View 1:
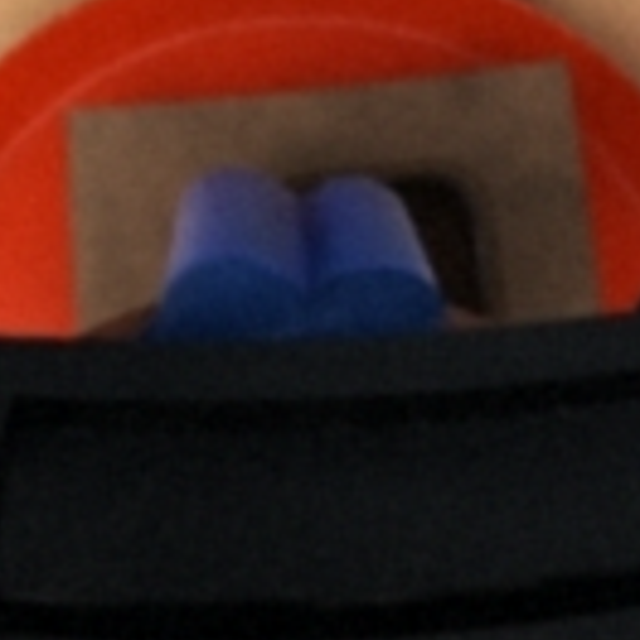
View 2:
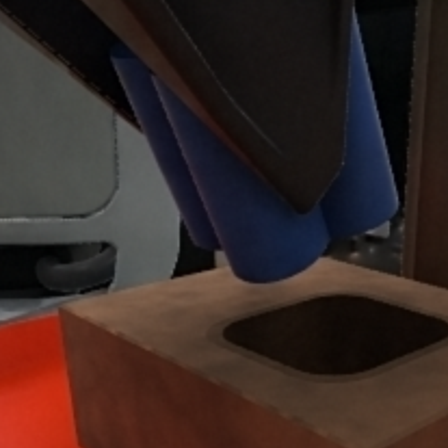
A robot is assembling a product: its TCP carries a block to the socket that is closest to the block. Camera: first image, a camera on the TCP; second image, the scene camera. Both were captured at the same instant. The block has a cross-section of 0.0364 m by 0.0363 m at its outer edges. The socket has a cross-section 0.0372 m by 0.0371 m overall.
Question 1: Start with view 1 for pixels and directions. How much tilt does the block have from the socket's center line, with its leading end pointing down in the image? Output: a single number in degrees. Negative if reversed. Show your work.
Leading end at (288, 276)
20 mm back along its center line: (291, 327)
If it were straight, that would be at (276, 277)
The difference has a component of 50.2 px down in the image
At about 6.77 px/mm, that's 50.2 / 6.77 = 7.4 mm
Its tail end leans asin(7.4 / 20) = 22° that way, so its leading end points up in the image
Final answer: -22
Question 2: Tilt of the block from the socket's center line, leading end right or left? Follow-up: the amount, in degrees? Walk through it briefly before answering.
Leading end at (288, 276)
20 mm back along its center line: (291, 327)
If it were straight, that would be at (276, 277)
The difference has a component of 14.9 px right
At about 7.08 px/mm, that's 14.9 / 7.08 = 2.1 mm
Its tail end leans asin(2.1 / 20) = 6° that way, so its leading end points left
Final answer: left, 6°
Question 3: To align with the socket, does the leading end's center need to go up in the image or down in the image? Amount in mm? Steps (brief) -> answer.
Leading end at (288, 276), socket at (383, 278)
Gap along the axis ≈ 19.5 mm
Pushed straight in, it lands at (297, 275)
Its miss has a component of 3.9 px up in the image
Scale that way ≈ 5.46 px/mm
Offset = 3.9 / 5.46 = 0.7 mm
Final answer: down, 0.7 mm
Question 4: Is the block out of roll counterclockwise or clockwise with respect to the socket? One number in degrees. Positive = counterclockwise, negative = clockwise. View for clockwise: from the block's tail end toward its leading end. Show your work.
Across its leading end, its midline runs from (174, 265) to (401, 283)
Matched to the socket, that would run from (174, 285) to (401, 263)
So it's rolled about 11° clockwise
Final answer: -11
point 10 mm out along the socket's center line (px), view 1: (383, 278)
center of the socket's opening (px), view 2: (338, 329)
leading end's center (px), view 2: (293, 218)
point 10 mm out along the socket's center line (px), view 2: (337, 280)
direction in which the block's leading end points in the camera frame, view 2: [0.20, 0.78, 0.60]
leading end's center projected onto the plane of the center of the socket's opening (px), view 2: (297, 310)
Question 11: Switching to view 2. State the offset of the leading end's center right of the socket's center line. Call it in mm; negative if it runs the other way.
-8.1
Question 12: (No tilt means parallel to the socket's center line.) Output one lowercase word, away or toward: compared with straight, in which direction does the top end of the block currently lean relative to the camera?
toward
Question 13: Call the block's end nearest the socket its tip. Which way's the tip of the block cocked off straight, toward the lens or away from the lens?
Away
